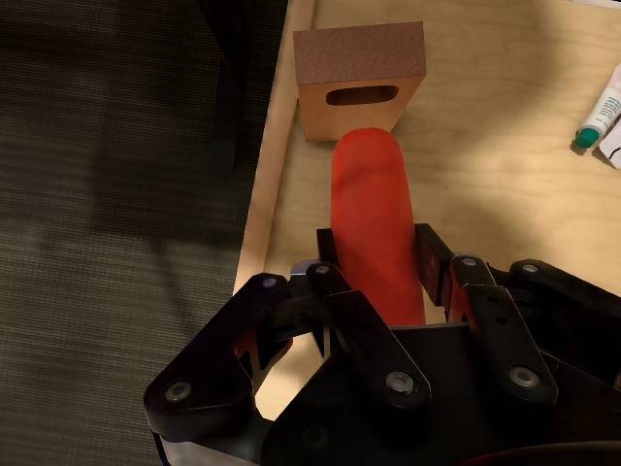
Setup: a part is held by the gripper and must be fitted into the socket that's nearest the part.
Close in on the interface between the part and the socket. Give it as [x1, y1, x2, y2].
[160, 20, 480, 340]
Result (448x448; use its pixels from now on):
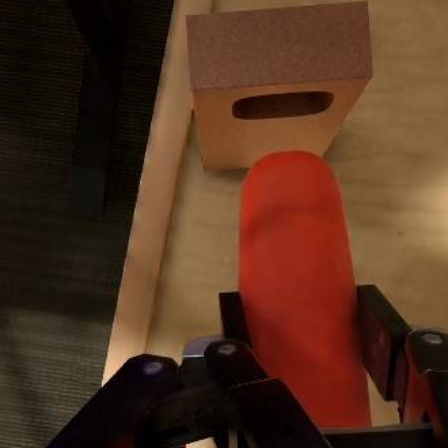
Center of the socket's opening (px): (281, 106)
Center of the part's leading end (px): (285, 155)
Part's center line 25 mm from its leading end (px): (290, 226)
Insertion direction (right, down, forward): [-0.06, -1.00, 0.03]
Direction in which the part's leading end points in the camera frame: [-0.06, -1.00, 0.08]
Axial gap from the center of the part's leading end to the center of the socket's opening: 18.3 mm
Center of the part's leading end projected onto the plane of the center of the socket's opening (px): (282, 103)
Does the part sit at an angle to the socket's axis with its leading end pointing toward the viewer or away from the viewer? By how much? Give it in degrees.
3 deg away
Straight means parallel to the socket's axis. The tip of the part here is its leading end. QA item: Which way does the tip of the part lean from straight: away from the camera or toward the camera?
The tip leans 3° away from the camera.
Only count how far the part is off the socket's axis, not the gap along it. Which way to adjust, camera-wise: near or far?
Far.
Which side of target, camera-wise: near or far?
Near.
